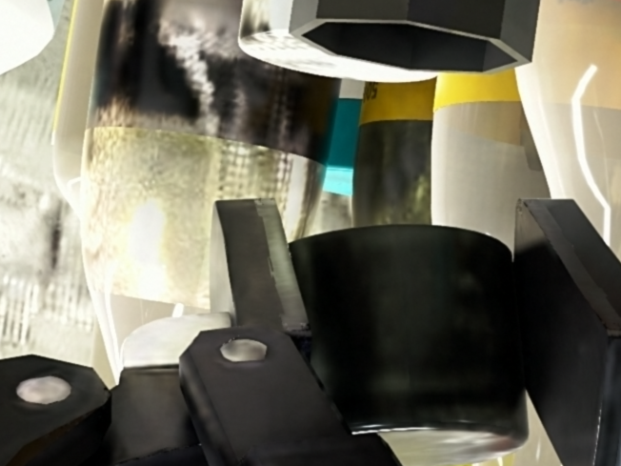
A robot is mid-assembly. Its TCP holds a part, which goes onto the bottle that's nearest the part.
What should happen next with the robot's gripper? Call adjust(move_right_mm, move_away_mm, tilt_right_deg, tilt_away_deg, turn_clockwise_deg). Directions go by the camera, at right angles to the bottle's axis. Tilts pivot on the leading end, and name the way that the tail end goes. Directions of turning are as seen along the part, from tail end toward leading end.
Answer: adjust(-0.6, -18.1, -12, 14, 0)
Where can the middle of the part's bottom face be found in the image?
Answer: (381, 264)
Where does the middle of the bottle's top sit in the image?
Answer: (407, 47)
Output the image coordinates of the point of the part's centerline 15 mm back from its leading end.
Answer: (391, 378)
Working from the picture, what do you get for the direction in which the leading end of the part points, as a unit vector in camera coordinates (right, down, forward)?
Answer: [-0.03, -0.94, 0.34]
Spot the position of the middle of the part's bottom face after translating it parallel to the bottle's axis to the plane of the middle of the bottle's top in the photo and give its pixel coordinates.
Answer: (408, 76)
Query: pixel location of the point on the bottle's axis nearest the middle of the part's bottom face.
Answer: (377, 256)
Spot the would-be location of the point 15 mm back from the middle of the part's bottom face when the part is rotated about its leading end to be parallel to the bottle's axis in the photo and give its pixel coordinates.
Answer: (365, 379)
